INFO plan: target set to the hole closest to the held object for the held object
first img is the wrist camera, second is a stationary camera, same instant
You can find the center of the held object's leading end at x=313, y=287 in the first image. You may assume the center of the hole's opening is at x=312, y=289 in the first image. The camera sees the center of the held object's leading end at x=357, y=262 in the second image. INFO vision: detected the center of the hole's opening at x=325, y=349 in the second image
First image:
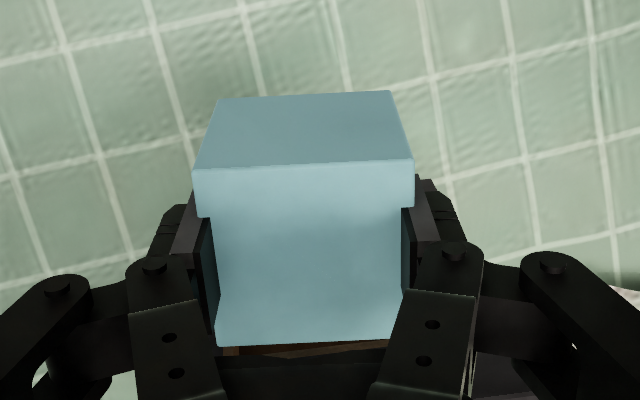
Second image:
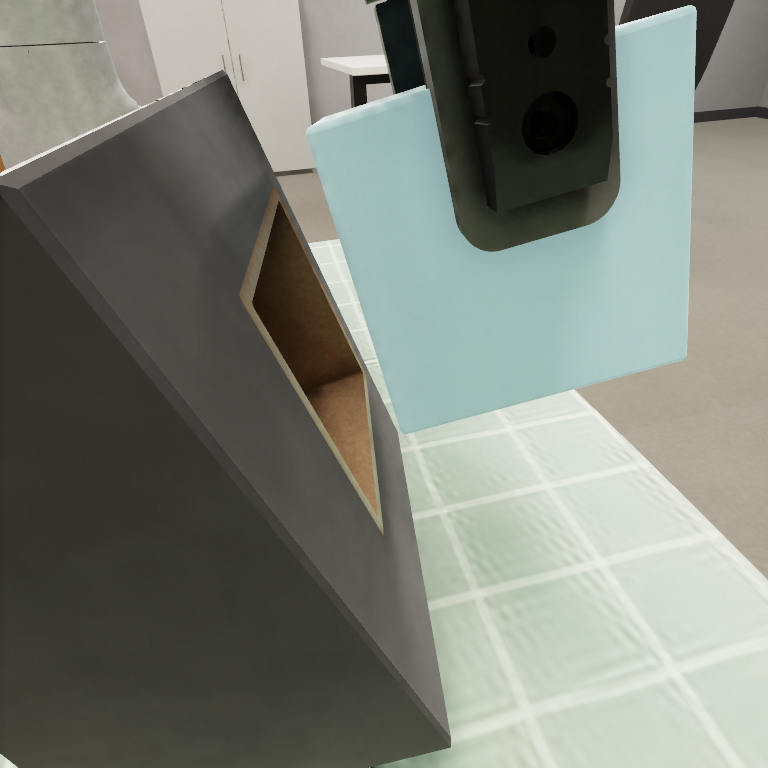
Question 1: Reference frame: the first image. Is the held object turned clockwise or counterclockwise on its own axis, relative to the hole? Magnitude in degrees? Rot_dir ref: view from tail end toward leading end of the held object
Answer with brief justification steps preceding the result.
Across its leading end, its midline runs from x=227, y=291 to x=400, y=283
Matched to the hole, that would run from x=226, y=297 to x=399, y=277
So it's rolled about 7° clockwise
Answer: 7 degrees clockwise
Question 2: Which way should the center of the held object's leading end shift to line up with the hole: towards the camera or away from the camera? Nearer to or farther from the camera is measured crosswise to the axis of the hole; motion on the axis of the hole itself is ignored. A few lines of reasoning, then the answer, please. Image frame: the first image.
The first image: leading end at x=313, y=287, hole at x=312, y=289
The second image: leading end at x=357, y=262, hole at x=325, y=349
Let g be the gap along the axis, d the offset away from the first image's camera, and s the offset to the right in the first image
s ≈ 0.5 mm
In the first image it looks 0.5 mm out along the axis: 0.77 g + 0.64 d = 0.5
In the second image it looks -14.1 mm across the axis (down is positive): 0.91 d + 0.41 s = -14.1
Solving: g = 13.7 mm, d = -15.7 mm
Answer: away
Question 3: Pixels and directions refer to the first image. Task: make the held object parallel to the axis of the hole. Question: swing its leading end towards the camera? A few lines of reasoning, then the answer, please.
If it were straight, the held object would be seen about 50° from end-on
It's seen about 55° from end-on
Its tail end leans 55 - 50 = 5° away from the camera, so its leading end points towards the camera
Answer: no
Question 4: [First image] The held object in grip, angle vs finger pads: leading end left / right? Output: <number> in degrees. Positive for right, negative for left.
0
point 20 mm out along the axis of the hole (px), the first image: x=310, y=239
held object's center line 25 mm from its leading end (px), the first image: x=309, y=212
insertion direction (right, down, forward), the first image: [0.03, 0.84, 0.54]
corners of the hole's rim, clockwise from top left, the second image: x=278, y=199, x=362, y=372, x=378, y=517, x=251, y=304
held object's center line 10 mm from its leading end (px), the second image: x=405, y=247
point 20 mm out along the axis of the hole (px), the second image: x=412, y=317
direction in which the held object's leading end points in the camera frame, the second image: [-0.96, 0.27, 0.07]
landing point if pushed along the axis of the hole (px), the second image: x=294, y=286
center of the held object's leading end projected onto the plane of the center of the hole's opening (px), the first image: x=315, y=322
